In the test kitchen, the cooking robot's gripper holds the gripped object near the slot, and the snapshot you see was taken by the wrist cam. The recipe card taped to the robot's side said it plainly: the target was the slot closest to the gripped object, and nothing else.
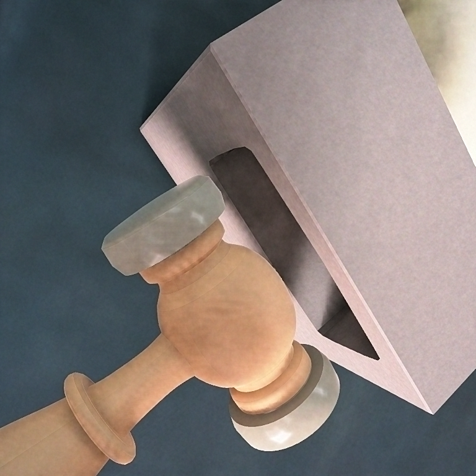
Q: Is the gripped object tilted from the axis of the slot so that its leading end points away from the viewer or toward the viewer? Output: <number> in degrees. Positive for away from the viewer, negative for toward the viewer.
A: -0.3

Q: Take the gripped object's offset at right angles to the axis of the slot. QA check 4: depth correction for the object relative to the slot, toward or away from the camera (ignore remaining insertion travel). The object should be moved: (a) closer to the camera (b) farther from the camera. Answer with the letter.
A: b

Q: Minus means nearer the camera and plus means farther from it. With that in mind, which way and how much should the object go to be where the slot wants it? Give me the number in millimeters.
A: +5 mm

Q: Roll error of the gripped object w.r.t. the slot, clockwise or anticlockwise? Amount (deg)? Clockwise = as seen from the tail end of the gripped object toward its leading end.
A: 0.5° clockwise
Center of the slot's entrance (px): (290, 257)
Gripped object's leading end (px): (275, 274)
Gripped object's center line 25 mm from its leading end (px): (207, 329)
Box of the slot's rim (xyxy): [204, 142, 386, 366]
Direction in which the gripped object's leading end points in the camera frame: [0.77, -0.58, 0.27]
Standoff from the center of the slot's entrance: 9 mm
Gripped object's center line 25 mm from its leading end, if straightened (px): (208, 330)
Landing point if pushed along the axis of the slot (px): (297, 256)
